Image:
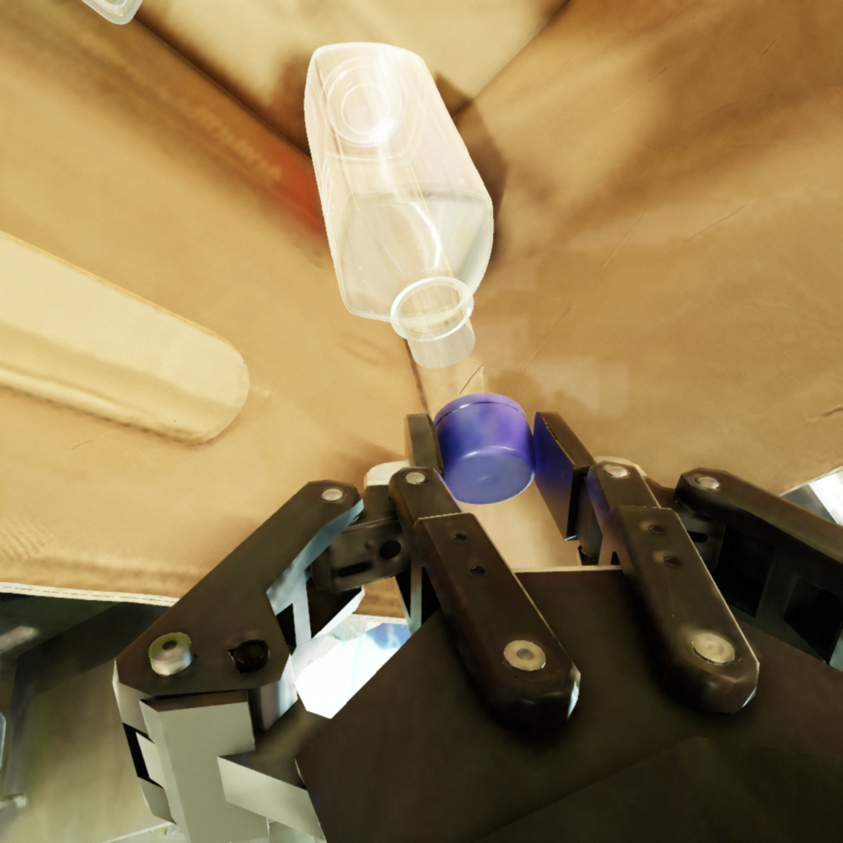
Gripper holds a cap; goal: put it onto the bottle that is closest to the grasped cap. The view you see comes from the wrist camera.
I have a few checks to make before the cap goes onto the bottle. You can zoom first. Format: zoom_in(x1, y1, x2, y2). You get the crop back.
zoom_in(330, 200, 600, 470)
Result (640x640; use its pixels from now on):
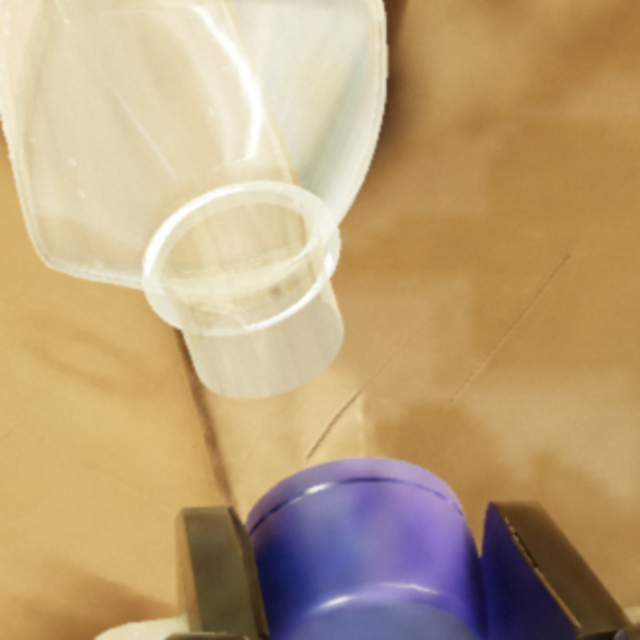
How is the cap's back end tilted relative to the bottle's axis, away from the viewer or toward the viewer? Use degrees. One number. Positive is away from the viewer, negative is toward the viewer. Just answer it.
-9
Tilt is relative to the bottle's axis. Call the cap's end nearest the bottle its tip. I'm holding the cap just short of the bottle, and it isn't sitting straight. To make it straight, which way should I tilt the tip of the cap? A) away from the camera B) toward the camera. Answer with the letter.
B
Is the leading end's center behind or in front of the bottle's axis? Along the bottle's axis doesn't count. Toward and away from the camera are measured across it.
in front
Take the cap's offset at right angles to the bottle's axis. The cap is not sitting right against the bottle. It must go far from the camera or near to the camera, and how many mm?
Far from the camera, by 3 mm.
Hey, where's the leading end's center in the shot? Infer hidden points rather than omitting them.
[351, 531]
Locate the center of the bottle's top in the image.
[269, 349]
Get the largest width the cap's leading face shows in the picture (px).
225
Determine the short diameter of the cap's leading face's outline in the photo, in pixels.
145
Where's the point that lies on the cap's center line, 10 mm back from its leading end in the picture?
[360, 589]
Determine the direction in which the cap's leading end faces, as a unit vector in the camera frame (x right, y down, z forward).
[-0.06, -0.75, 0.66]
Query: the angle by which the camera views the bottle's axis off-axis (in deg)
50
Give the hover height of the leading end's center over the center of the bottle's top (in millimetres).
37
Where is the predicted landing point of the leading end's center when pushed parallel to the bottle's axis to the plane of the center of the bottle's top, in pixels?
[282, 329]
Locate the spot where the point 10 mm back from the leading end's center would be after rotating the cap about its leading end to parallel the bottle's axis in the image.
[372, 593]
